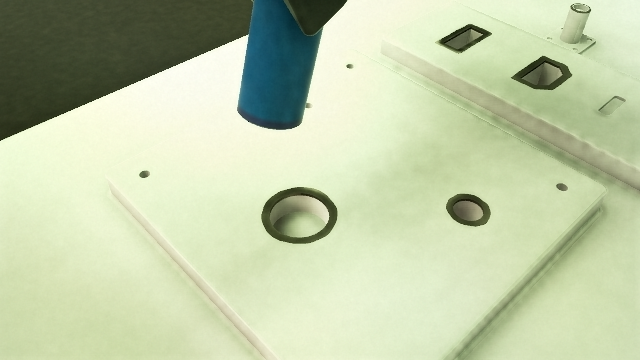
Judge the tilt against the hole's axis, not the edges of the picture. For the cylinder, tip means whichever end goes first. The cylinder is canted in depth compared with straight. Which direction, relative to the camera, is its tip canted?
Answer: Toward the camera
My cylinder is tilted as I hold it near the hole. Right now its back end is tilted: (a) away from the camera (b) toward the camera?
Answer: a
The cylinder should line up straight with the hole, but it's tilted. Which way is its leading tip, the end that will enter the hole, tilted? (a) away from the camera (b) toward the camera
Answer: b
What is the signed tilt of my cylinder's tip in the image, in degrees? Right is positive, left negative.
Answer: -13°
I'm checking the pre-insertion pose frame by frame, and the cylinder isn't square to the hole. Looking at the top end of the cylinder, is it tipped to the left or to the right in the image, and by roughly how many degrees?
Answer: To the right, about 13°
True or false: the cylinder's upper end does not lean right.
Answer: false
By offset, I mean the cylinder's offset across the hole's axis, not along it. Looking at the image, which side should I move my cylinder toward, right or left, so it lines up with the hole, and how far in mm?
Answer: Right, 6.6 mm
